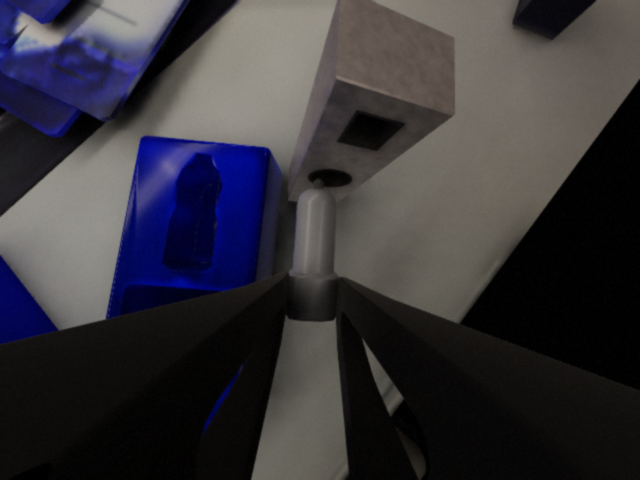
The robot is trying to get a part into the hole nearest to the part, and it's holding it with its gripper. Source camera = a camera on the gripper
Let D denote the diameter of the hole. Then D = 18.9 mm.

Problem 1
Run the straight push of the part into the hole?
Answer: No. Swing the part's rear end 5 degrees nearer to the camera, pivoting on its leading end. Shift the part 5.3 mm to the right and 7.5 mm further from the camera. Then push it straight in.
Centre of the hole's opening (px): [329, 179]
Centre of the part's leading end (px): [318, 178]
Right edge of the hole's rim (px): [349, 180]
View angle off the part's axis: 72 degrees
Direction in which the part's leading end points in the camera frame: [0.06, -1.00, 0.02]
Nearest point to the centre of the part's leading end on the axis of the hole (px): [329, 185]
